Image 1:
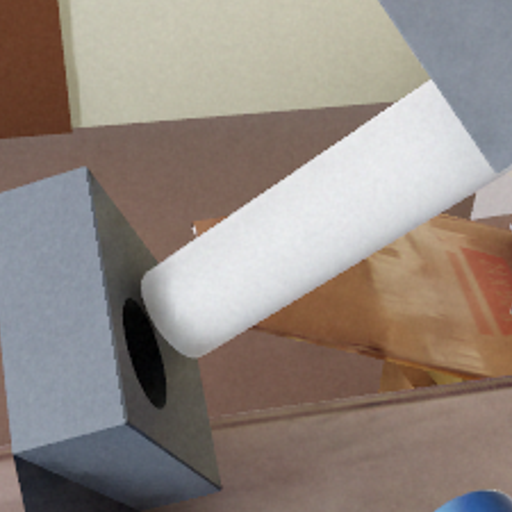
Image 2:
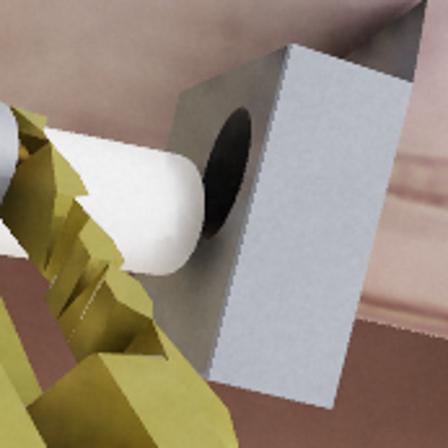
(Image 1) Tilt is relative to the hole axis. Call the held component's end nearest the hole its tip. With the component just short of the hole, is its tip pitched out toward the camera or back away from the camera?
Back away from the camera
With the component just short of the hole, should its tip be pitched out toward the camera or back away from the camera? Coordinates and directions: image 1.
Out toward the camera
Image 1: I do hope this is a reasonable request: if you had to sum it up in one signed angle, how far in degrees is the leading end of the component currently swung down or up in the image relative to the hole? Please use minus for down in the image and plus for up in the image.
-14°
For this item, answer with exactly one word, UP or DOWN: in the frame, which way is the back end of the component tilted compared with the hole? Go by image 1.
UP
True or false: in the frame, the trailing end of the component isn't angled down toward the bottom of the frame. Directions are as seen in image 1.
True
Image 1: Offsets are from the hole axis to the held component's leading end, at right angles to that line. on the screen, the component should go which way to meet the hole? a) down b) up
a
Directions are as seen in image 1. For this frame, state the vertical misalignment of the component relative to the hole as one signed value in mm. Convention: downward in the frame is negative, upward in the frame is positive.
+6.7 mm
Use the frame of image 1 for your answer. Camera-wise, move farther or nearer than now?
Nearer
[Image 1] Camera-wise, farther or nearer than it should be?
Farther
